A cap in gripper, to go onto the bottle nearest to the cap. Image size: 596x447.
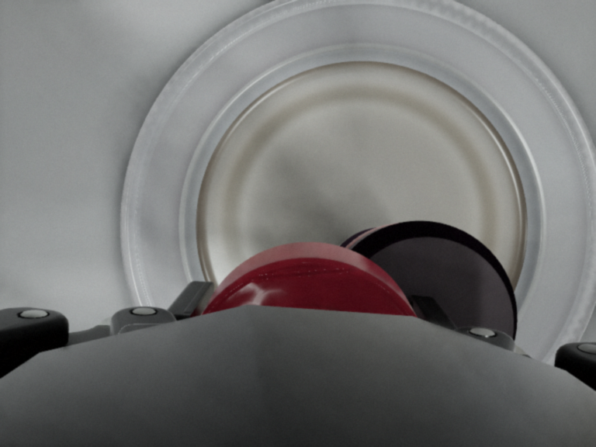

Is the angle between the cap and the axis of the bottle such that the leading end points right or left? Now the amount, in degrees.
left, 1 deg
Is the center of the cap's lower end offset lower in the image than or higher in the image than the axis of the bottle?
lower
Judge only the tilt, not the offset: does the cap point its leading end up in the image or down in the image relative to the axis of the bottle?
up
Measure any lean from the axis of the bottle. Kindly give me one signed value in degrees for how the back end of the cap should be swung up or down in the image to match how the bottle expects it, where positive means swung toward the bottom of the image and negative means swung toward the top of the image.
-7°
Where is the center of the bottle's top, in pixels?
(427, 323)
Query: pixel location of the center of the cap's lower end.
(308, 352)
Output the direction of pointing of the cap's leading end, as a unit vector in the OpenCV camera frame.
[0.02, -0.11, 0.99]
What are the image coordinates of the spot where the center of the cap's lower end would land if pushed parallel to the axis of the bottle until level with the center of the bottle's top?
(309, 341)
